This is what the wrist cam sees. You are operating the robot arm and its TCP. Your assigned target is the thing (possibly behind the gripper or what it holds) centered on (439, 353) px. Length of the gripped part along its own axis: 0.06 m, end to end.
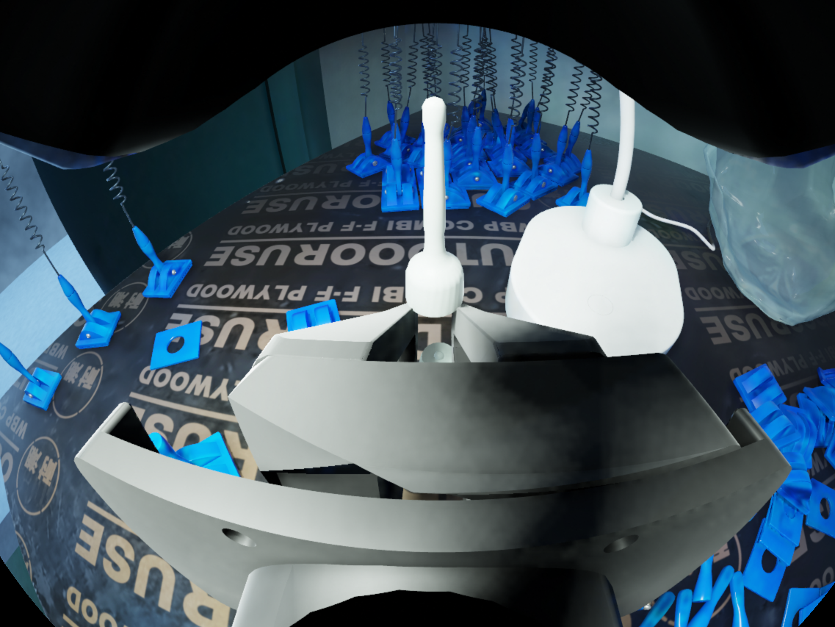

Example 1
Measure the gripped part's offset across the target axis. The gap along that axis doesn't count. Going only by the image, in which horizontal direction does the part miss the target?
Leftward

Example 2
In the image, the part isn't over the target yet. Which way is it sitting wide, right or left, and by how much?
Left, 1.7 mm

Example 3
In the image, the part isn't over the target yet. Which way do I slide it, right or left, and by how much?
Right, 1.7 mm

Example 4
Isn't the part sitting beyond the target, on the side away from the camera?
No

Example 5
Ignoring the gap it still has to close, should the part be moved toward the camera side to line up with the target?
No

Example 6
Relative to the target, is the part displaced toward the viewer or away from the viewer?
Toward the viewer
